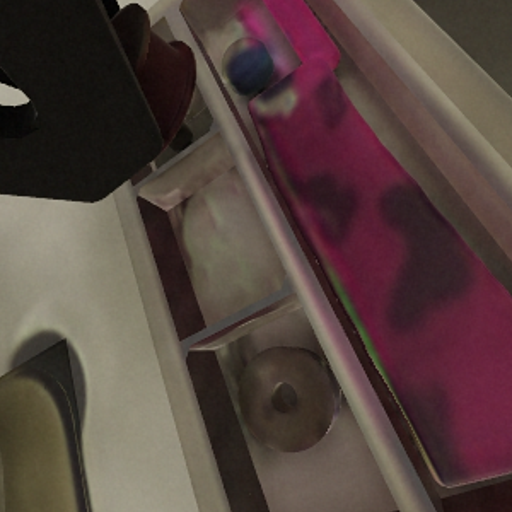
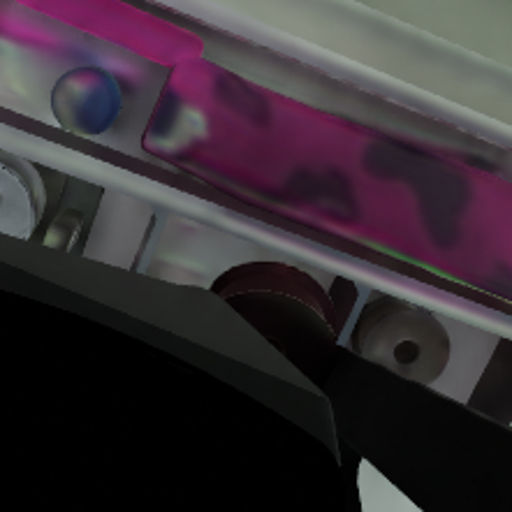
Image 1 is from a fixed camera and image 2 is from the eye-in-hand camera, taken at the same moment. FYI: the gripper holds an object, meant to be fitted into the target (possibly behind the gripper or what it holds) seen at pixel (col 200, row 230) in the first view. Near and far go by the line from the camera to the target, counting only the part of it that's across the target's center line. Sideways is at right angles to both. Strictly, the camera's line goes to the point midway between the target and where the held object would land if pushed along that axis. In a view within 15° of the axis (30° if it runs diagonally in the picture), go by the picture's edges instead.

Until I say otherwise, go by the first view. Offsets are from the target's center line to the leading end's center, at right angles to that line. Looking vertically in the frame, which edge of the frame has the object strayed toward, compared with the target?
The top edge
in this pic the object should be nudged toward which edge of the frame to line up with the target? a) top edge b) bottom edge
b
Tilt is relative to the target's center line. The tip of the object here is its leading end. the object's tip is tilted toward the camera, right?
yes
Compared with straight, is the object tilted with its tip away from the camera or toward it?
It's tilted with its tip toward the camera.
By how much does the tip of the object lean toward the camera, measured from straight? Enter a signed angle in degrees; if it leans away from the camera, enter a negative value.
13°
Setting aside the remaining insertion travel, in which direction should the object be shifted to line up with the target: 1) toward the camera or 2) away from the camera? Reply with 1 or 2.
2
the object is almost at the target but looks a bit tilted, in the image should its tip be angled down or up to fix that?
its tip should be angled down.
